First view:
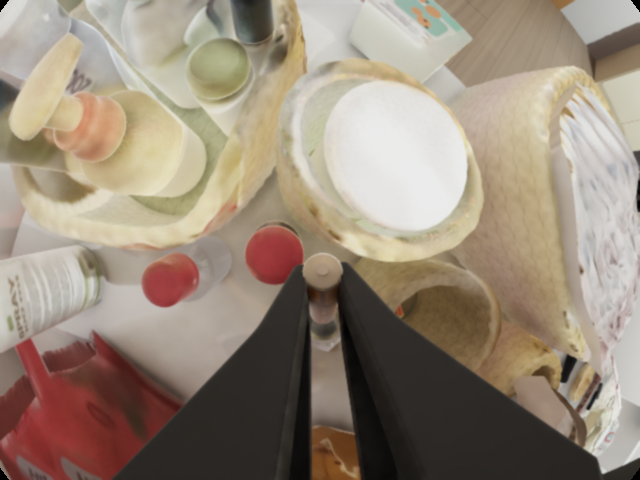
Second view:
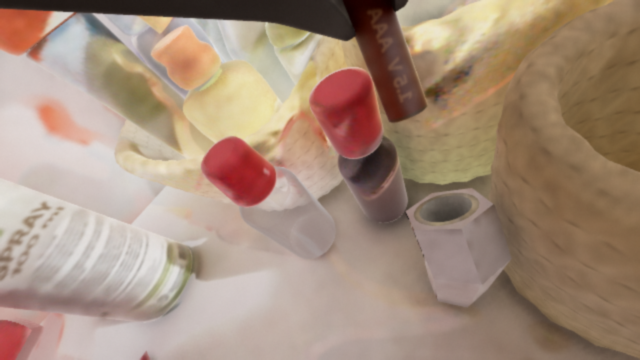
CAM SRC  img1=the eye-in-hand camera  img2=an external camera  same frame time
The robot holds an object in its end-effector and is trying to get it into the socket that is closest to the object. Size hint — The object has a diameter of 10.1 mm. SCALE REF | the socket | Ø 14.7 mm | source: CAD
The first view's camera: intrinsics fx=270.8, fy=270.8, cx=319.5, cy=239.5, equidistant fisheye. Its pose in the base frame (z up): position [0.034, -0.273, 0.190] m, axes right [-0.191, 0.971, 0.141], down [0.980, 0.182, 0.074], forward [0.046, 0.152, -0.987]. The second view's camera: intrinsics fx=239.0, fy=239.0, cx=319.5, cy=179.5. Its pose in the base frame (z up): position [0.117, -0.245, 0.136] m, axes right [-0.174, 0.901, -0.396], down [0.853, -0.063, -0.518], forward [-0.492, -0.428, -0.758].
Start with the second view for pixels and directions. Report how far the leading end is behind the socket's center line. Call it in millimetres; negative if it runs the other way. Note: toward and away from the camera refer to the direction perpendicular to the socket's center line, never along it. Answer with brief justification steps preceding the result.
The second view: leading end at (408, 115), socket at (444, 208)
The first view: leading end at (322, 312), socket at (323, 323)
Let g be the gap along the axis, d the offset away from the second view's camera, and s the offset to the right in the second view
s ≈ -0.3 mm
In the second view it looks 25.3 mm out along the axis: 0.87 g + 0.49 d = 25.3
In the first view it looks 4.4 mm out along the axis: 0.24 g + 0.97 d + 0.03 s = 4.4
Solving: g = 30.8 mm, d = -3.1 mm
Final answer: -3.1
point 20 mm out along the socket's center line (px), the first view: (323, 312)
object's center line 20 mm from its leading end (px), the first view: (322, 297)
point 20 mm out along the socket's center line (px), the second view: (422, 148)
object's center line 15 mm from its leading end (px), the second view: (387, 58)
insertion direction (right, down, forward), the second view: [0.43, 0.87, 0.23]
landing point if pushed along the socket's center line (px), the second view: (445, 213)
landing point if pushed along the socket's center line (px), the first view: (323, 329)
